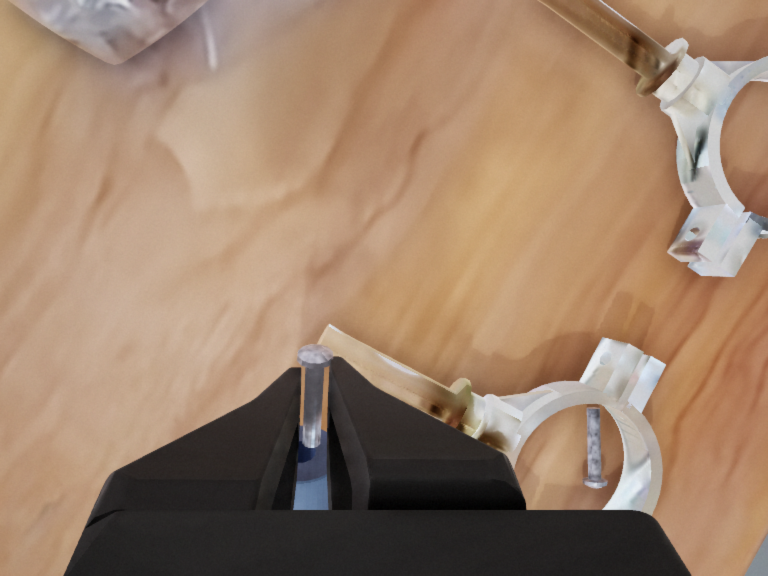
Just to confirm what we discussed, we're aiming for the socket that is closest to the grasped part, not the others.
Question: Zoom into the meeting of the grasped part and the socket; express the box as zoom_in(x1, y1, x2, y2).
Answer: zoom_in(190, 320, 430, 560)
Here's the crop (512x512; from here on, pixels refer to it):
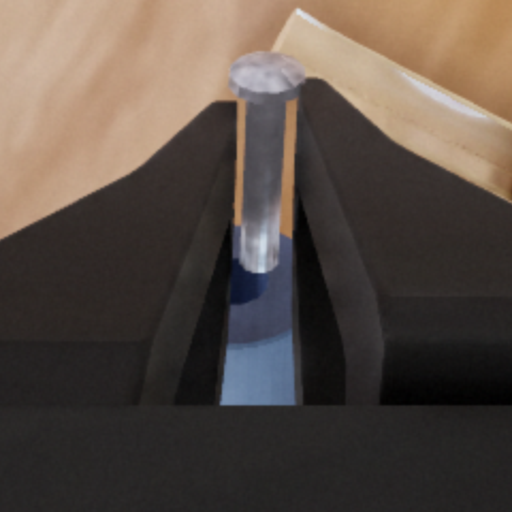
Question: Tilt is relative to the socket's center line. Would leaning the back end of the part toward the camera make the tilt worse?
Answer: Yes
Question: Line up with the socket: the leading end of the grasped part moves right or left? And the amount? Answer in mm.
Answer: Left, 3.1 mm
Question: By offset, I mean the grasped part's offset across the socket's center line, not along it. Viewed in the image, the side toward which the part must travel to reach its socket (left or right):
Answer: Left
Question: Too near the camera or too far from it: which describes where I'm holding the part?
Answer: Too near the camera.
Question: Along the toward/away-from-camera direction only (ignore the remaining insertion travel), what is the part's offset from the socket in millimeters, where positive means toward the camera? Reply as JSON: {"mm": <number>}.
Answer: {"mm": 4.8}
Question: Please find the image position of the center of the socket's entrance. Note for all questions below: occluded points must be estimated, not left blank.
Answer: [232, 280]
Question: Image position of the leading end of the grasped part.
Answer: [258, 260]
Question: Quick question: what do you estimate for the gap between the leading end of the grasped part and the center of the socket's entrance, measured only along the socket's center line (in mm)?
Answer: 7.0 mm
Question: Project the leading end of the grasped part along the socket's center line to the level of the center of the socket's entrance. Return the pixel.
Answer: [257, 306]
